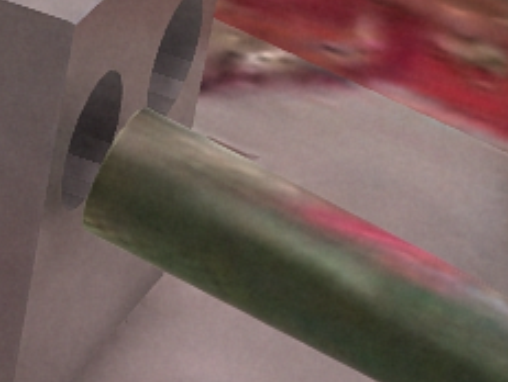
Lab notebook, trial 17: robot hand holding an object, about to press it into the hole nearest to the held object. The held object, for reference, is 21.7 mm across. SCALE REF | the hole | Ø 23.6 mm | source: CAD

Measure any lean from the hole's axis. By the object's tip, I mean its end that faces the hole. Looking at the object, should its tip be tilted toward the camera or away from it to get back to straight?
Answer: away

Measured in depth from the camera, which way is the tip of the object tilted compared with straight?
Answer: Toward the camera

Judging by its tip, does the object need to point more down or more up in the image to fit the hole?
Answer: down

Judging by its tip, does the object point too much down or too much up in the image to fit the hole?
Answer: up

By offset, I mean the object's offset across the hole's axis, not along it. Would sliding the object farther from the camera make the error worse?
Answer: No

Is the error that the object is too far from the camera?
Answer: No

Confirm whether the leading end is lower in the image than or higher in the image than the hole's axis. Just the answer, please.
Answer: lower

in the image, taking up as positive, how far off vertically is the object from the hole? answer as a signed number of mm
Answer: -3.0 mm
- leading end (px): [113, 167]
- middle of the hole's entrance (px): [92, 140]
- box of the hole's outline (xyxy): [61, 69, 122, 210]
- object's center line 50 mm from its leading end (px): [392, 312]
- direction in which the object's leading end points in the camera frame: [-0.88, -0.46, 0.14]
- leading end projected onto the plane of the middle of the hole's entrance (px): [79, 155]
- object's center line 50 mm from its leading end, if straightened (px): [407, 268]
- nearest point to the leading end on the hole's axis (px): [125, 151]
